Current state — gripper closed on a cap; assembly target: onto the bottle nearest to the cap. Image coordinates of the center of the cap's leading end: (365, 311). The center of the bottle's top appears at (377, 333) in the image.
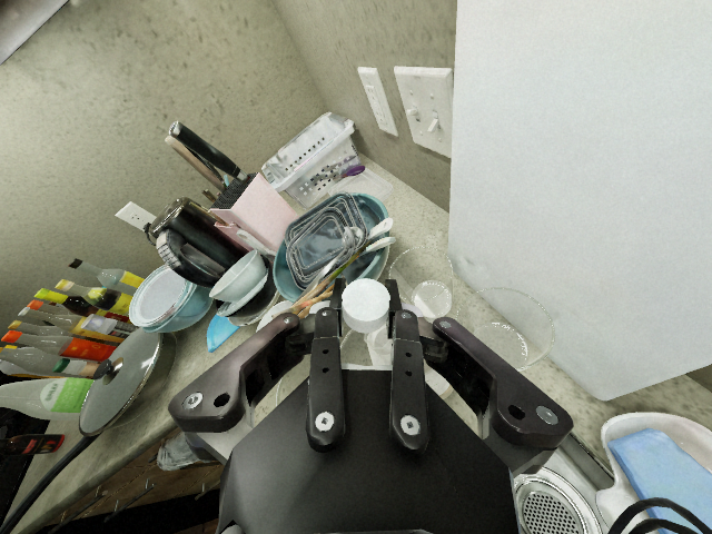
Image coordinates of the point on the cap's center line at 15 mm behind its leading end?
(366, 299)

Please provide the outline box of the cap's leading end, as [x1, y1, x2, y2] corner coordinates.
[342, 291, 387, 333]

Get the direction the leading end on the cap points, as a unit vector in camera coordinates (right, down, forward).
[0.00, 0.61, 0.79]

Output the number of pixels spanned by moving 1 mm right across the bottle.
1.2

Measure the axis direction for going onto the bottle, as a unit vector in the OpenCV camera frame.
[0.44, 0.51, 0.74]

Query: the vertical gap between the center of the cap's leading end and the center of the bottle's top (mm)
38 mm

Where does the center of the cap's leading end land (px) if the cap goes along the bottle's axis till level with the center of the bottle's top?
(385, 328)

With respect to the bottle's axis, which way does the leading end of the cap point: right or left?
left

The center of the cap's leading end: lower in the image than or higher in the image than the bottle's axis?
higher

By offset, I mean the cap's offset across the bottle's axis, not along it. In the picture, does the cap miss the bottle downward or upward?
It misses upward in the picture.

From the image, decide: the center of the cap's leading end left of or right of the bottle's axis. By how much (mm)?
right, 6 mm

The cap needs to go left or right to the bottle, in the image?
Left
